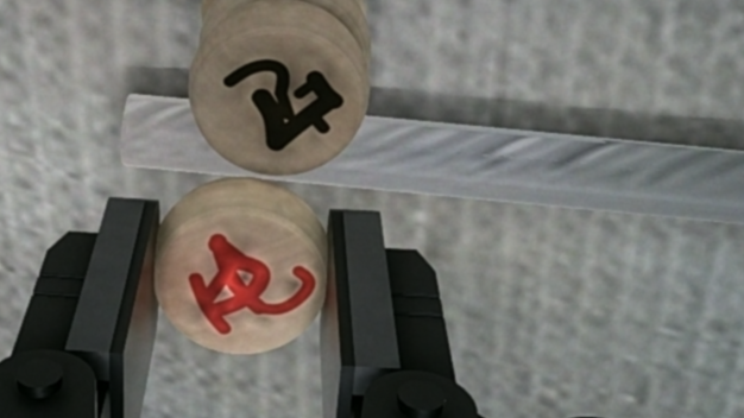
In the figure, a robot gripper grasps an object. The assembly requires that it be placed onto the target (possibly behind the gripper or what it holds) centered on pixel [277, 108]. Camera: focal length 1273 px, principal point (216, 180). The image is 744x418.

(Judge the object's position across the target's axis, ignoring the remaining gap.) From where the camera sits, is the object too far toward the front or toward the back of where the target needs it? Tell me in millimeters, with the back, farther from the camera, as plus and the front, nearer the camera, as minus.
+20.8 mm
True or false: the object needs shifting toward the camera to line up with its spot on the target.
True
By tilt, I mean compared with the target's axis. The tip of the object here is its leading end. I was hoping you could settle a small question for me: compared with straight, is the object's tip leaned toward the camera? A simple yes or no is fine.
No
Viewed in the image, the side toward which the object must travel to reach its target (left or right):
Right
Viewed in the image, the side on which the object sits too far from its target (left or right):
Left
